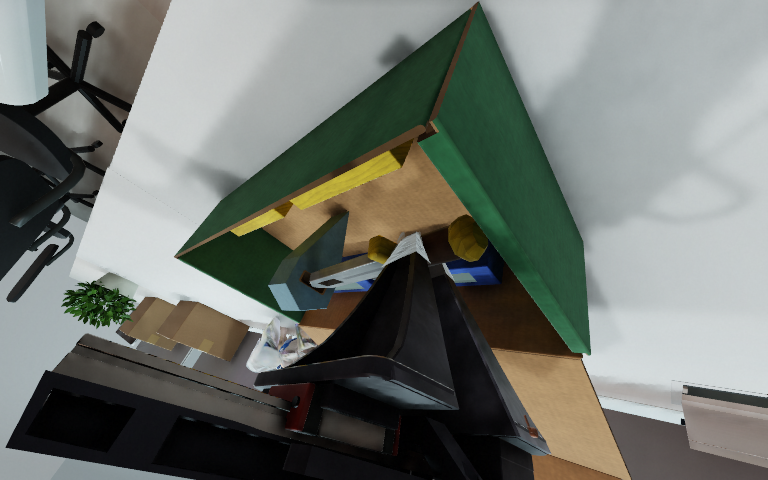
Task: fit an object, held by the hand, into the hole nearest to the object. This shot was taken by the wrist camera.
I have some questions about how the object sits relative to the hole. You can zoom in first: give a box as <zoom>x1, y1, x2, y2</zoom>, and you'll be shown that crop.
<zoom>270, 220, 380, 330</zoom>
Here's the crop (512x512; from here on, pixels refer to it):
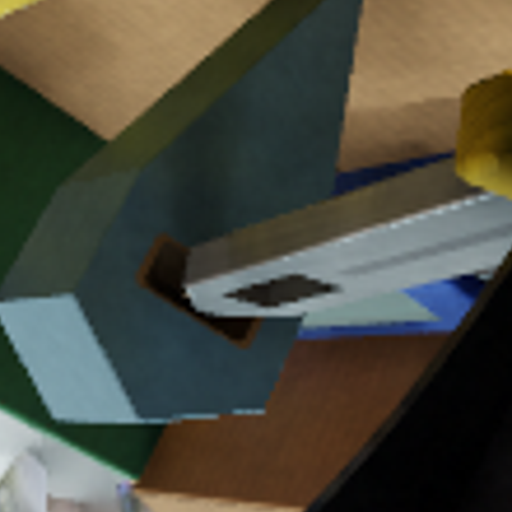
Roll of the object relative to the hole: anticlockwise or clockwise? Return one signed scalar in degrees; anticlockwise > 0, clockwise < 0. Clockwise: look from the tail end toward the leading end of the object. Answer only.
14.2
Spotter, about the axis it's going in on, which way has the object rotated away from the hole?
Counterclockwise
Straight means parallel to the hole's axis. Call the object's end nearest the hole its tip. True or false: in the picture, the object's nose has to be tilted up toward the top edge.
True
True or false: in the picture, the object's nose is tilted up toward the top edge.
False
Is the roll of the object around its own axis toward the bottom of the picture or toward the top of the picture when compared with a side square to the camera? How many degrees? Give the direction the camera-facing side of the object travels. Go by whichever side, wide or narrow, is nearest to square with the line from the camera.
29.1° up
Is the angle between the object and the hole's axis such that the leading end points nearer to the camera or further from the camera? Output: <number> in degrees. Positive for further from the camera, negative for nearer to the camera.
1.9
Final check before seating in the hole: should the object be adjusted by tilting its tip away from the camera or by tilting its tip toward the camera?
It should be adjusted by tilting its tip 1.9° toward the camera.
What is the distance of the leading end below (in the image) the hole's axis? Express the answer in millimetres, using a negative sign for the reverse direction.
0
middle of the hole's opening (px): [204, 292]
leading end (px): [207, 291]
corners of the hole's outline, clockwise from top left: [165, 238], [261, 301], [241, 345], [142, 282]
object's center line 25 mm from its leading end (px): [290, 267]
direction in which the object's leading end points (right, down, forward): [-0.67, 0.25, 0.69]
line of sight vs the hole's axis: 31.5°
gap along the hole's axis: 2 mm
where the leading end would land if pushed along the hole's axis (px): [201, 292]
